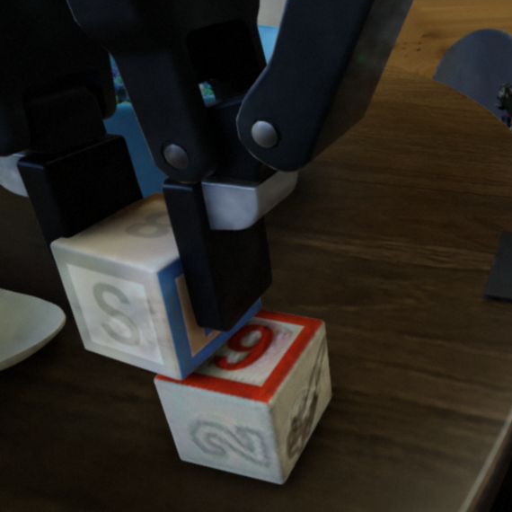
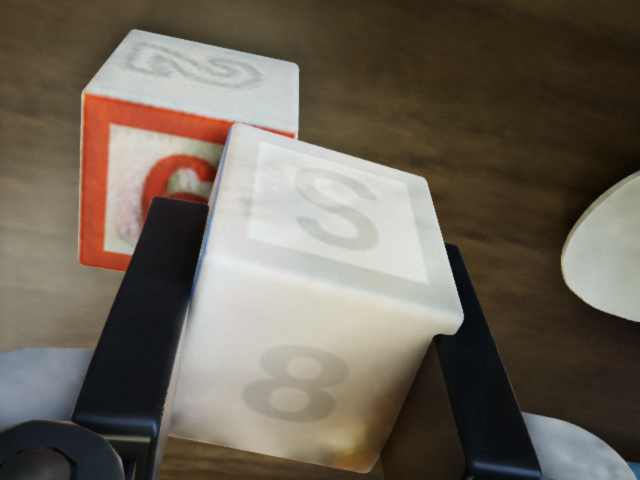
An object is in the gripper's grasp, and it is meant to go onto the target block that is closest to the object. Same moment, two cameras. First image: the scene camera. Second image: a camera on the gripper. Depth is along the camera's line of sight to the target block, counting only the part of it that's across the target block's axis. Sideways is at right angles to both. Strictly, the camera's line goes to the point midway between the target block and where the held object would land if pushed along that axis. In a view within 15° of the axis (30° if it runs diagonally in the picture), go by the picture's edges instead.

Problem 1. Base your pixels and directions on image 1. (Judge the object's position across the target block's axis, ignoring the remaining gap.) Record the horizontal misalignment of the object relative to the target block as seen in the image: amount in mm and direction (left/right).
13.2 mm left
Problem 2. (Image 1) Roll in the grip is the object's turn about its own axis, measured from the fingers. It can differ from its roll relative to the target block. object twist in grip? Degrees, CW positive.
+6°
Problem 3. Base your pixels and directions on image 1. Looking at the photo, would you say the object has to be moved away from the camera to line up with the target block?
No
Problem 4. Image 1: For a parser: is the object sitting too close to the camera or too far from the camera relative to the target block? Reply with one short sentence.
It is too far from the camera.
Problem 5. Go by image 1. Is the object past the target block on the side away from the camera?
Yes
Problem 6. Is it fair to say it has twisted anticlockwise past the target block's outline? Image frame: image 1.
No
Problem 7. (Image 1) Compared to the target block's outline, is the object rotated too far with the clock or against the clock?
with
